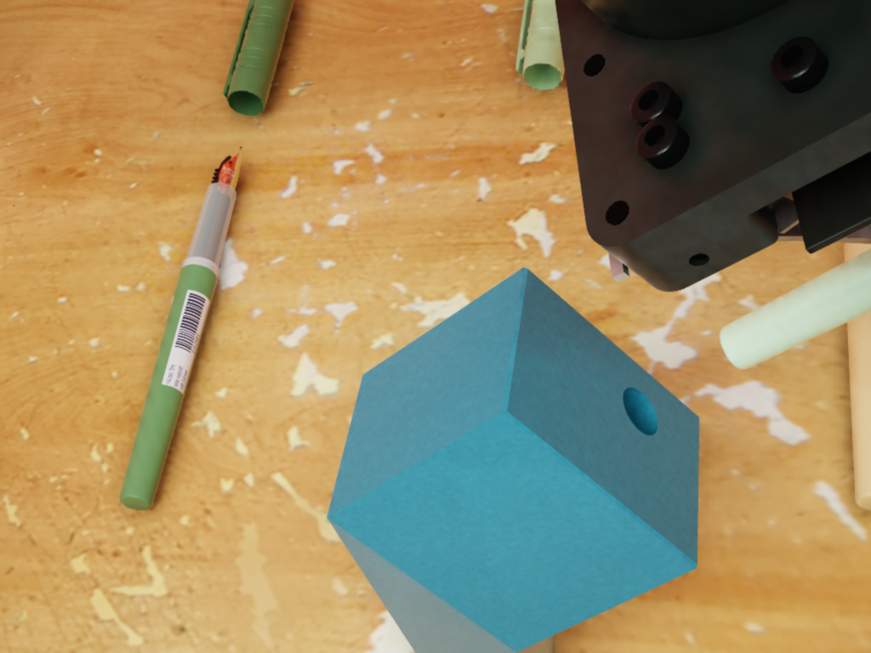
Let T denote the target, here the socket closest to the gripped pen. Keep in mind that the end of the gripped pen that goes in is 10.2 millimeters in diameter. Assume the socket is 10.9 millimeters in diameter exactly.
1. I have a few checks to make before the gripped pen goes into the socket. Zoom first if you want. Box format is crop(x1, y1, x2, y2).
crop(461, 180, 871, 590)
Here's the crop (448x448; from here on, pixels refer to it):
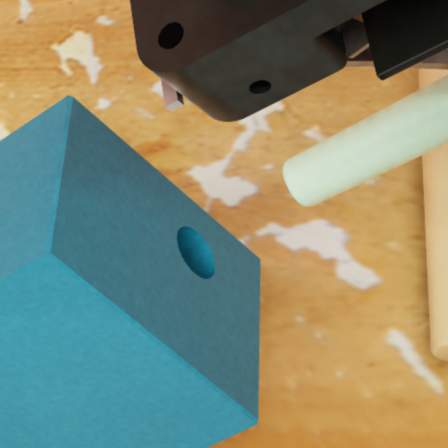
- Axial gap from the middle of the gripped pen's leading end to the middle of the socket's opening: 24.9 mm

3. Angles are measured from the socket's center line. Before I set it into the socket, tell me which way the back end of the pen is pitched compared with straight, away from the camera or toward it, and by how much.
Away from the camera by 3°

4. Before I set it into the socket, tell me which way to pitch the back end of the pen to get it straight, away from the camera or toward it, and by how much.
Toward the camera by 3°
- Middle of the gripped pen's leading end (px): (294, 185)
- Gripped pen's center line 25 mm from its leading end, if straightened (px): (412, 119)
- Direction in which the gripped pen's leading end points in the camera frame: [-0.74, 0.43, 0.52]
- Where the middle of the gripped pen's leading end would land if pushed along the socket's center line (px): (188, 245)
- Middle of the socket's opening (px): (196, 252)
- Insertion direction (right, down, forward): [-0.69, 0.46, 0.56]

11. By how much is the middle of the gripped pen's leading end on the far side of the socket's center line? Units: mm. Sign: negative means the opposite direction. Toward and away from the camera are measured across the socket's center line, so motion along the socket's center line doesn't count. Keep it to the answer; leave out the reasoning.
-1.0
